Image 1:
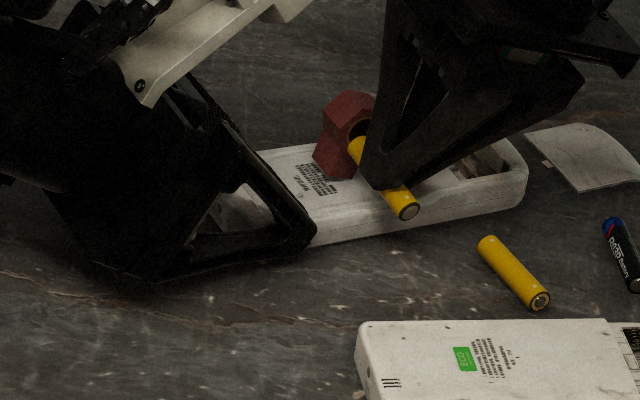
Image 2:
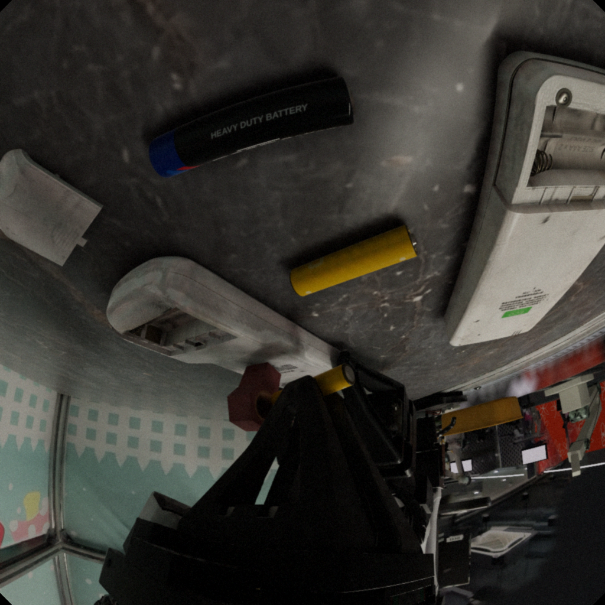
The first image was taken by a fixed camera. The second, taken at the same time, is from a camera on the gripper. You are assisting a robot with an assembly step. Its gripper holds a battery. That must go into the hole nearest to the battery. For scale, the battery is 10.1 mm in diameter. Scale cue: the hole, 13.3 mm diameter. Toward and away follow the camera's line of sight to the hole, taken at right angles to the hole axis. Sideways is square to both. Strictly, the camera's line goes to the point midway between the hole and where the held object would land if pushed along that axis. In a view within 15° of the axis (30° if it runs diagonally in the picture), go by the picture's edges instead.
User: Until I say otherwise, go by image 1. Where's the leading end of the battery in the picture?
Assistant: [356, 142]
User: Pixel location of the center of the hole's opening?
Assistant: [363, 132]
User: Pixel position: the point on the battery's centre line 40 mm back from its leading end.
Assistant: [406, 207]
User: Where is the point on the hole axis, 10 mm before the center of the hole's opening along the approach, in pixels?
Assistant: [374, 145]
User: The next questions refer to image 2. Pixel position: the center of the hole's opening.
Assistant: [265, 406]
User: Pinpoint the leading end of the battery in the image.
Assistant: [276, 402]
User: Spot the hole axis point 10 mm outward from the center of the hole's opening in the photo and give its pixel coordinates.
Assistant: [281, 404]
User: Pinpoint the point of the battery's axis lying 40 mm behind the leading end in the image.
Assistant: [343, 376]
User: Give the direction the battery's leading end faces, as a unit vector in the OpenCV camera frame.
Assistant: [-0.78, 0.46, 0.43]
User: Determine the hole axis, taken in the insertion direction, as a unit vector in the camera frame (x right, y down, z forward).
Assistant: [-0.84, 0.28, 0.46]
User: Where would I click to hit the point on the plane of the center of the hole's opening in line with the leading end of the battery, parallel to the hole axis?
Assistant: [271, 403]
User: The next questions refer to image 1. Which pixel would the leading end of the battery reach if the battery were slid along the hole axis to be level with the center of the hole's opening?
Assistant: [352, 138]
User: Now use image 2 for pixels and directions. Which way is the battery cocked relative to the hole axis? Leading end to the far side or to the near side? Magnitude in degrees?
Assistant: far side, 3°
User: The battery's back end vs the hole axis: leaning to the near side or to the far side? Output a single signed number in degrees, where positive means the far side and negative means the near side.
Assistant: -3
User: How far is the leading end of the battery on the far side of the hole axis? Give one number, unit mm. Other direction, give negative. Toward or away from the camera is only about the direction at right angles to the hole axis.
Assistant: 5.0
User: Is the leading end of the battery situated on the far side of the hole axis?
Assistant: yes
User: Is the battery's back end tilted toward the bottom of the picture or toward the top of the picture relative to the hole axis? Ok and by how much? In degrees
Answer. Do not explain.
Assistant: up, 11°
